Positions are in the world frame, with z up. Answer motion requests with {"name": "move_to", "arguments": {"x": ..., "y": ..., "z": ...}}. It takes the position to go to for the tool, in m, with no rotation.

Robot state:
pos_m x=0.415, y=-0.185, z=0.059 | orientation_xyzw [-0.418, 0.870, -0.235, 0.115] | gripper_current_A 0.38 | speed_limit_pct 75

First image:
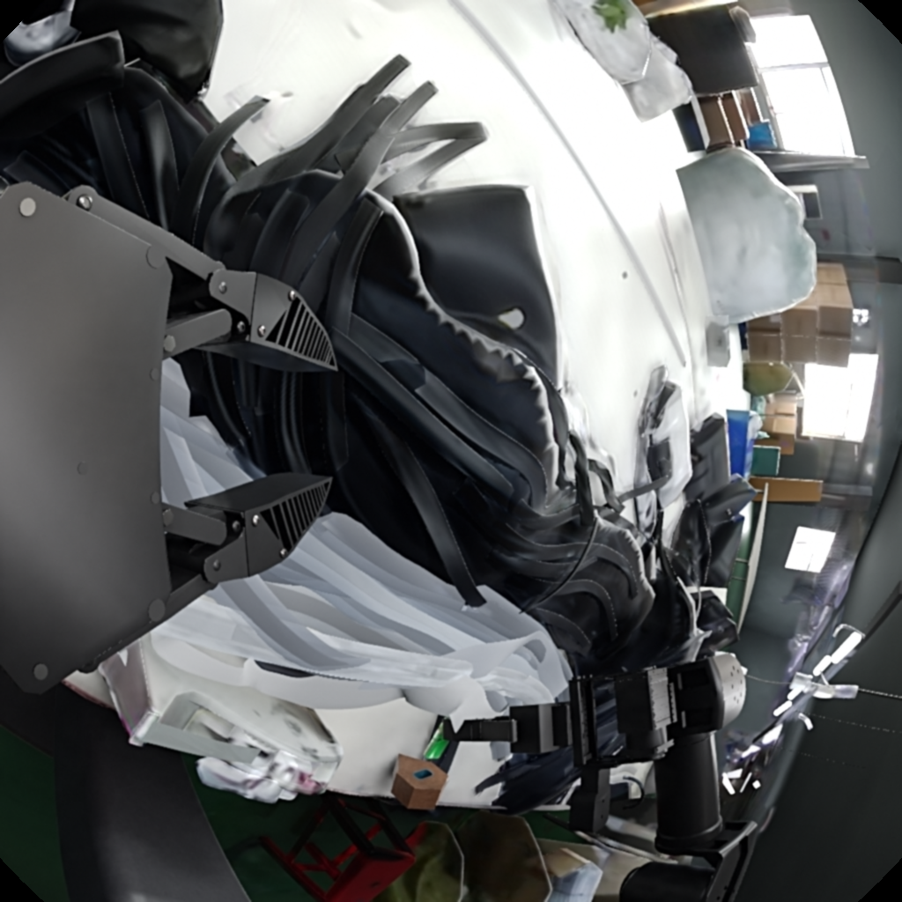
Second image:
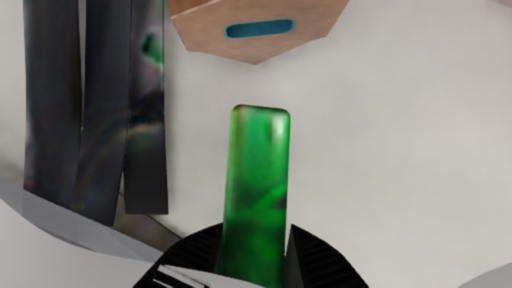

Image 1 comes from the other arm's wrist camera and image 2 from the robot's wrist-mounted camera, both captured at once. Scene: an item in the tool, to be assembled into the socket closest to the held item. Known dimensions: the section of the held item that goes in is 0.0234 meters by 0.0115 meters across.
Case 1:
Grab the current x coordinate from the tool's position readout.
0.415 m
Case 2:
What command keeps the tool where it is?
{"name": "move_to", "arguments": {"x": 0.415, "y": -0.185, "z": 0.059}}
